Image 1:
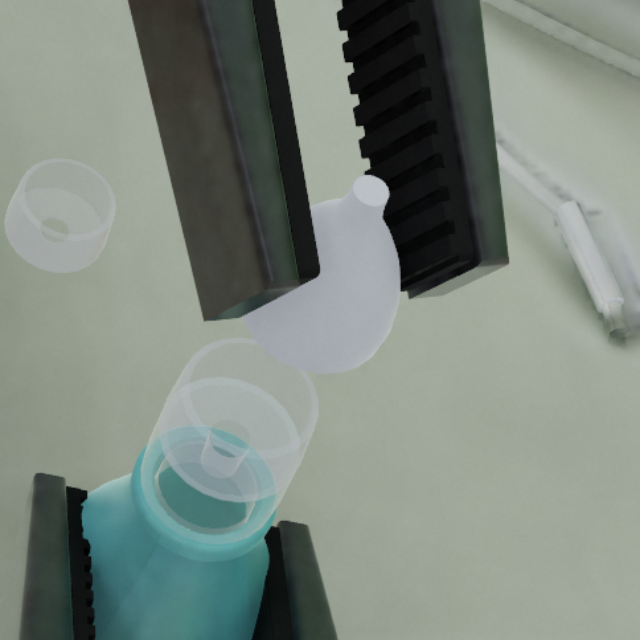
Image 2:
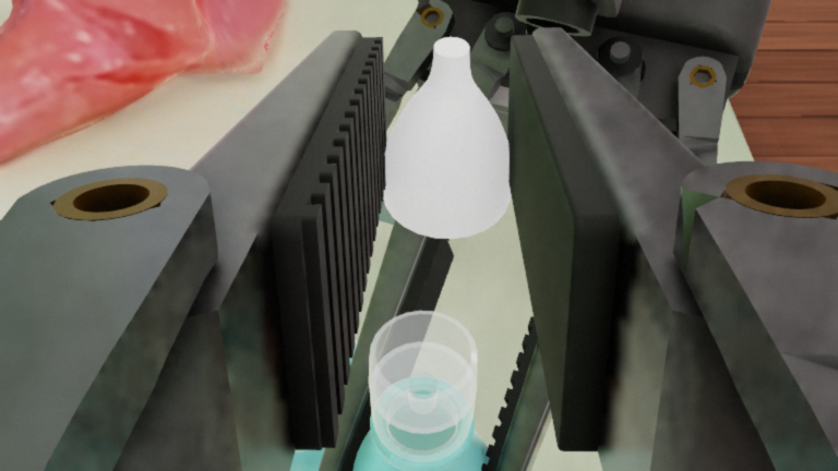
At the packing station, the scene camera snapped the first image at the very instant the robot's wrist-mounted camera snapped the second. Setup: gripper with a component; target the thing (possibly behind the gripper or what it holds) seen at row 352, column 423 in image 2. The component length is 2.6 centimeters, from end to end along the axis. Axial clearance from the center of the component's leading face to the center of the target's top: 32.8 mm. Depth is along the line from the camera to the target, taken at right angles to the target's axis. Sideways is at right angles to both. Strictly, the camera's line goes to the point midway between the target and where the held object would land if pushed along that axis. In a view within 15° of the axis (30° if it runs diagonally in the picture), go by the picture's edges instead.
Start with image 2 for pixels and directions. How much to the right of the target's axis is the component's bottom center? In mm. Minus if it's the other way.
+3

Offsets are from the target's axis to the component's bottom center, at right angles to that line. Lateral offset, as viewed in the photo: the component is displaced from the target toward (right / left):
Right

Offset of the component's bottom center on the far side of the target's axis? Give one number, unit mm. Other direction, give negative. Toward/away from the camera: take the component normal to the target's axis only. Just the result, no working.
+7

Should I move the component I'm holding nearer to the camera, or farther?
I should move it nearer.

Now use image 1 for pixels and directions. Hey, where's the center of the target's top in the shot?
(250, 396)

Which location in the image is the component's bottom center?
(312, 309)

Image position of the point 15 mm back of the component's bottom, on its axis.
(345, 242)

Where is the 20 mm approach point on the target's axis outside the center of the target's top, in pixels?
(291, 314)

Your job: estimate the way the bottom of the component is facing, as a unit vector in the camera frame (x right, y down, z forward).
[-0.28, 0.56, 0.78]

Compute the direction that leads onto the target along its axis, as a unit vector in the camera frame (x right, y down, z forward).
[-0.29, 0.55, 0.78]

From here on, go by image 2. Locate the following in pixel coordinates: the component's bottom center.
(446, 191)

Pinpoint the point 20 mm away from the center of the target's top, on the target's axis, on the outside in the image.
(423, 280)

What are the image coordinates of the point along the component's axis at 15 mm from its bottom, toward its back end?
(449, 114)

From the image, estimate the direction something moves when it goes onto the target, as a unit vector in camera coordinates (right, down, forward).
[0.00, 0.68, 0.74]

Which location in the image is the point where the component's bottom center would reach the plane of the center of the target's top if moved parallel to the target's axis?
(442, 320)

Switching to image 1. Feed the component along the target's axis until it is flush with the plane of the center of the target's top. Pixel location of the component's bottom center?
(243, 444)
